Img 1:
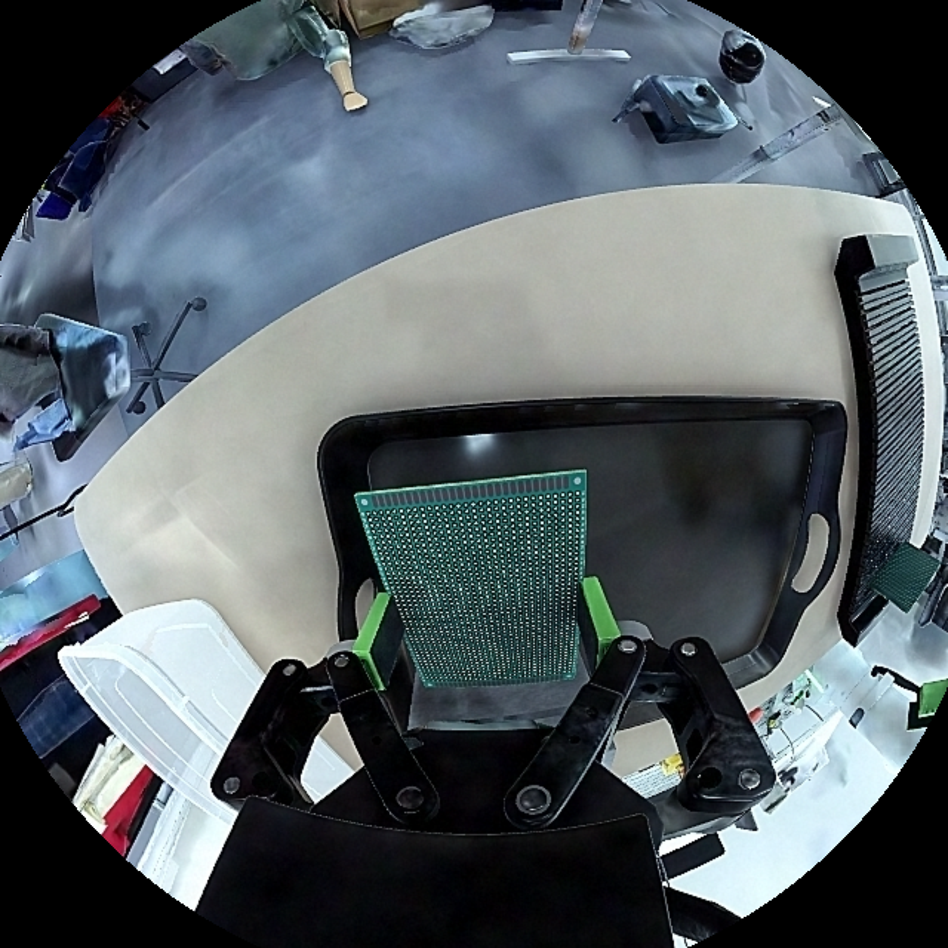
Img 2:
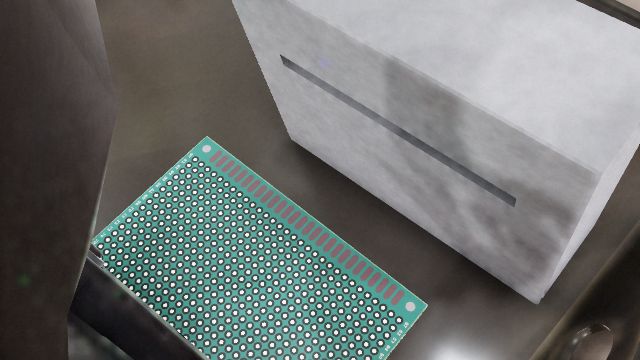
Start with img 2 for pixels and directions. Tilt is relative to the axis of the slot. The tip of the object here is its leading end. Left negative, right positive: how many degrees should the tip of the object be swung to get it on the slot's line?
-3°

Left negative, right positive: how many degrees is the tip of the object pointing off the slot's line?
3°

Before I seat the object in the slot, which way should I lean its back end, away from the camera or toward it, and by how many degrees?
Away from the camera, by 8 degrees.

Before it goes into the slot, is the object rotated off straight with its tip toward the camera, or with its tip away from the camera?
It's rotated with its tip away from the camera.

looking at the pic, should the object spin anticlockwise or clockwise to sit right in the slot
anticlockwise

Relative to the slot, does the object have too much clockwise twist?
Yes.

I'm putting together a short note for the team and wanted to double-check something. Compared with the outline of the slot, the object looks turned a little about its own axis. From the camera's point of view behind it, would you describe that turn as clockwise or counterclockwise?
Clockwise
